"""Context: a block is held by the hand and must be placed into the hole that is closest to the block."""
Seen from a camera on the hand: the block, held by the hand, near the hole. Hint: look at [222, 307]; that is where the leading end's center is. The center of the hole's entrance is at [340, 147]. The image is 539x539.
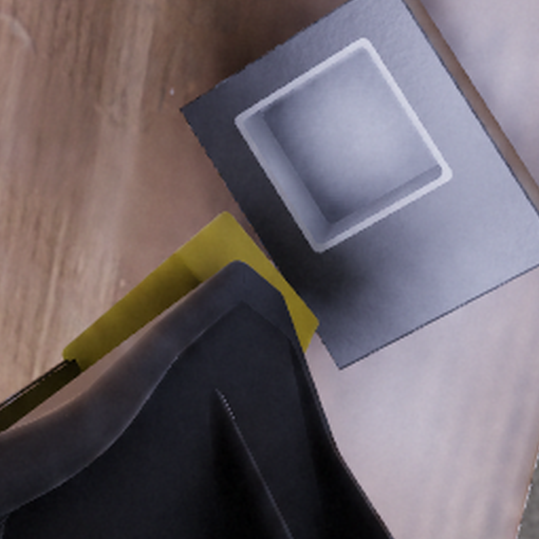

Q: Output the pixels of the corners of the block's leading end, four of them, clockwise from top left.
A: [128, 293], [228, 207], [322, 321], [217, 405]

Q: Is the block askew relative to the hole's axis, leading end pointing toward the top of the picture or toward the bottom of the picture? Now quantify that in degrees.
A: 1.8 degrees down

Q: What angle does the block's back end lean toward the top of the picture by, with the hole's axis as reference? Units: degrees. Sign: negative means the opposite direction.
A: 1.8

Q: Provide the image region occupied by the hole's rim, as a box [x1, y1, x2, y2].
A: [241, 44, 445, 246]

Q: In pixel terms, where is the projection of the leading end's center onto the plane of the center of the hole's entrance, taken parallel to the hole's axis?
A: [239, 284]

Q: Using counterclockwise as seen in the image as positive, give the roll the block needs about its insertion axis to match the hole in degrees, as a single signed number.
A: -9.2

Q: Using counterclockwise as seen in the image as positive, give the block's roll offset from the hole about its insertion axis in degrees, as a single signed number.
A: 9.2

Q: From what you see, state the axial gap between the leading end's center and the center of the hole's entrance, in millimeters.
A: 10

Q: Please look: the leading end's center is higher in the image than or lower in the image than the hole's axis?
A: Lower

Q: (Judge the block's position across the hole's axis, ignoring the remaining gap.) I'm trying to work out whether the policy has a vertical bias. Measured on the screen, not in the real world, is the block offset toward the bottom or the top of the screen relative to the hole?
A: Bottom
